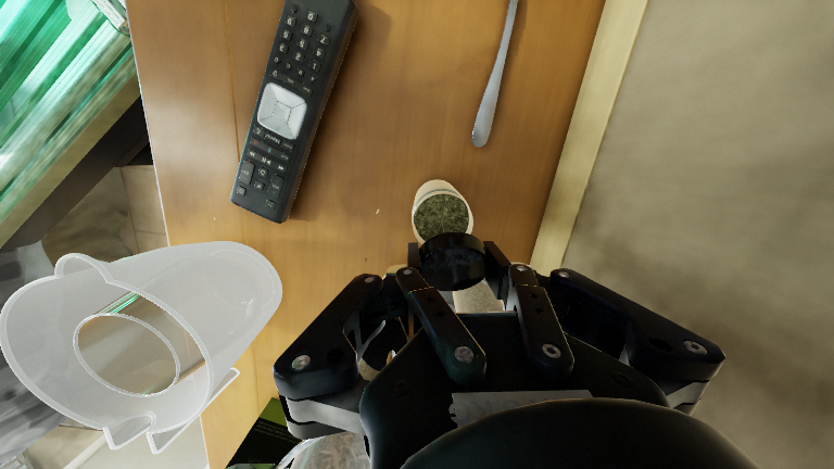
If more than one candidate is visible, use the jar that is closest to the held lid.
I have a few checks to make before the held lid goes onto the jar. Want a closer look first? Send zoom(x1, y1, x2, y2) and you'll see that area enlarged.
zoom(340, 150, 500, 310)
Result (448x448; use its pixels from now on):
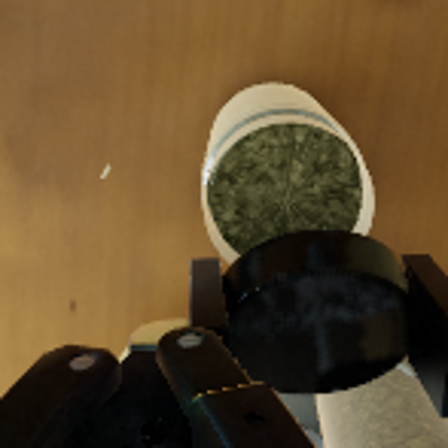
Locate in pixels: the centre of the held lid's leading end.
(311, 297)
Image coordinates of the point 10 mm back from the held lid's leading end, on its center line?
(317, 330)
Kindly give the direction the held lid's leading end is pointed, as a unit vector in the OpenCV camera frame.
[-0.02, -0.70, 0.72]
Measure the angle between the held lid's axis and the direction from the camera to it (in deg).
50
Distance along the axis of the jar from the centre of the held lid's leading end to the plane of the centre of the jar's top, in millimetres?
Hard to tell from nearly end-on: about 0 to 18 mm. A look from the side would help.
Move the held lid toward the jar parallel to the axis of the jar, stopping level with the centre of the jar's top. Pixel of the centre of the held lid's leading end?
(306, 279)
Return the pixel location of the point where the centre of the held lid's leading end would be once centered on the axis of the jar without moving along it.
(289, 211)
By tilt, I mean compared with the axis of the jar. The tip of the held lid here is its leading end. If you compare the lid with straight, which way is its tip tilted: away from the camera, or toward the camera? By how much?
Toward the camera, 27 degrees
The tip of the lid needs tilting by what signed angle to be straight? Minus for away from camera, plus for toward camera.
-27°
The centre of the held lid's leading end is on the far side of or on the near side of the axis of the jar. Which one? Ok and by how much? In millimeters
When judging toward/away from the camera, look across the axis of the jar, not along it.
21.6 mm to the far side
